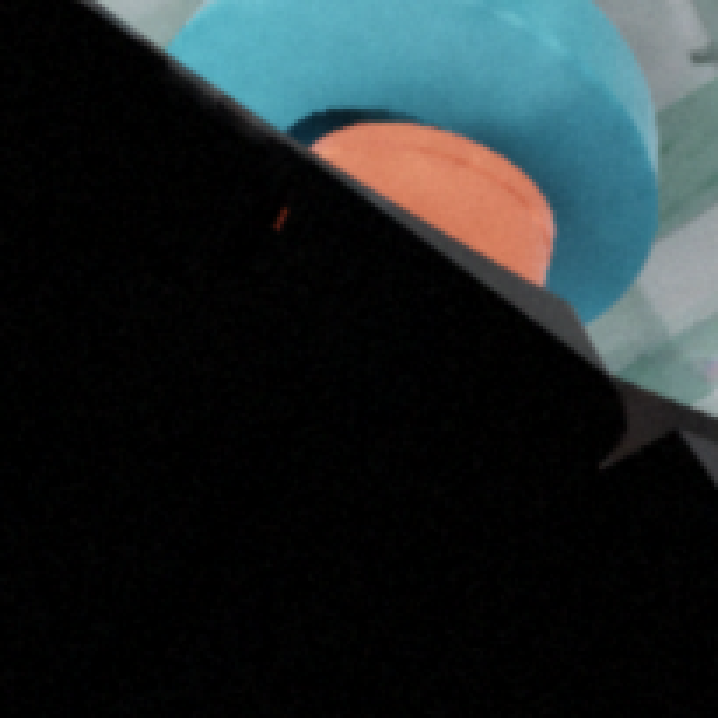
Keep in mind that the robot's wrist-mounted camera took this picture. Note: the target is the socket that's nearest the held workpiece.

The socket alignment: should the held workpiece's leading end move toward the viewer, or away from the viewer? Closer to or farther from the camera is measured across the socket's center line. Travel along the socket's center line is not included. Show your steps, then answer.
Leading end at [421, 217], socket at [386, 208]
Gap along the axis ≈ 3.5 mm
Pushed straight in, it lands at [427, 198]
Its miss has a component of 22.8 px toward the viewer
Scale that way ≈ 5.19 px/mm
Offset = 22.8 / 5.19 = 4.4 mm
So: Away

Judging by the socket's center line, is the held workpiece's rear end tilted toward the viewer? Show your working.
If it were straight, the held workpiece would be seen about 48° from end-on
It's seen about 53° from end-on
Its rear end leans 53 - 48 = 5° away from the viewer, so its leading end points toward the viewer
So: No

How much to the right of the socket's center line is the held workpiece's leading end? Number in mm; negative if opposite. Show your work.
Leading end at [421, 217], socket at [386, 208]
Gap along the axis ≈ 3.5 mm
Pushed straight in, it lands at [427, 198]
Its miss has a component of 36.2 px to the right
Scale that way ≈ 7.74 px/mm
Offset = 36.2 / 7.74 = 4.7 mm
So: 4.7
